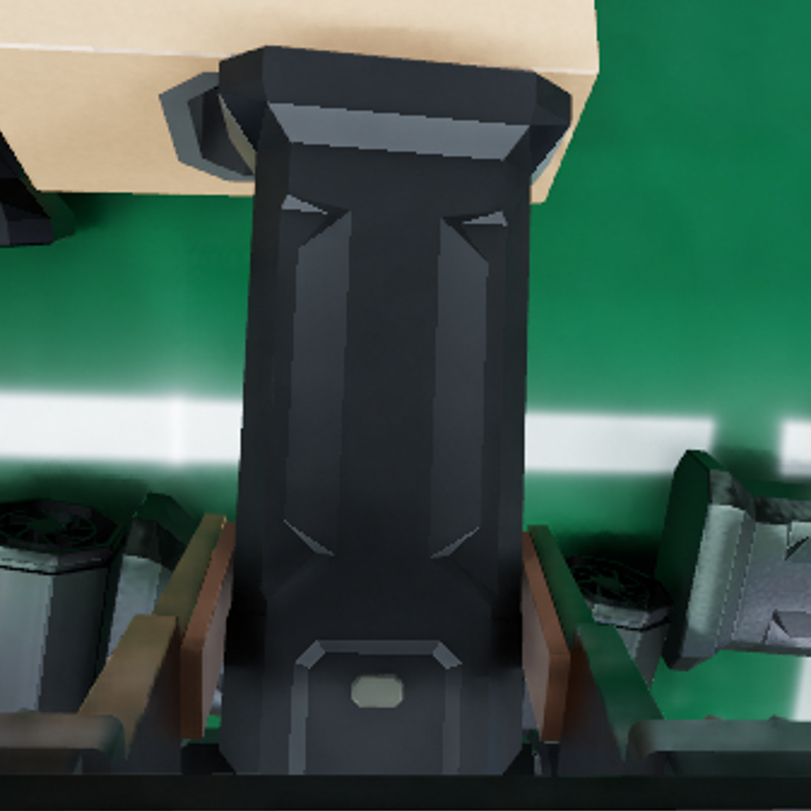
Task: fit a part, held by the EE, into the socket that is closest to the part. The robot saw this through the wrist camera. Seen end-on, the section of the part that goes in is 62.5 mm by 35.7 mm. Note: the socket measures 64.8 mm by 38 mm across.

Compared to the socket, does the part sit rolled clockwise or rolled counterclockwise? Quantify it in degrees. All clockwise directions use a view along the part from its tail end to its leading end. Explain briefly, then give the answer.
Across its leading end, its midline runs from [226, 84] to [559, 115]
Matched to the socket, that would run from [226, 84] to [560, 114]
So it's rolled about 0°
=> 0°
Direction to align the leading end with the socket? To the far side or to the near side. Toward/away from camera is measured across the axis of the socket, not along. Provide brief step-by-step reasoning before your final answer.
Leading end at [397, 100], socket at [354, 136]
Gap along the axis ≈ 5.6 mm
Pushed straight in, it lands at [396, 73]
Its miss has a component of 64.0 px to the near side
Scale that way ≈ 2.69 px/mm
Offset = 64.0 / 2.69 = 23.8 mm
=> Far side
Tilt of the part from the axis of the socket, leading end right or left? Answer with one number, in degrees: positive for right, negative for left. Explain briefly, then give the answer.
Leading end at [397, 100]
50 mm back along its center line: [386, 362]
If it were straight, that would be at [403, 354]
The difference has a component of 16.5 px left
At about 5.6 px/mm, that's 16.5 / 5.6 = 2.9 mm
Its tail end leans asin(2.9 / 50) = 3° that way, so its leading end points right
=> 3
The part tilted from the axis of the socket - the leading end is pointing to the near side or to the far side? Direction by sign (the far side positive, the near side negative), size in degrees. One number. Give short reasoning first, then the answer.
If it were straight, the part would be seen about 59° from end-on
It's seen about 66° from end-on
Its tail end leans 66 - 59 = 7° to the far side, so its leading end points to the near side
=> -7
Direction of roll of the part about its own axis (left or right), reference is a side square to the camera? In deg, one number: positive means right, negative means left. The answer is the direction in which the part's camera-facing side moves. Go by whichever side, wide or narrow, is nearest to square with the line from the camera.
2
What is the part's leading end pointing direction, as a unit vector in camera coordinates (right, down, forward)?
[0.03, -0.99, 0.11]
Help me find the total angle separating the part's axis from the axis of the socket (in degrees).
8
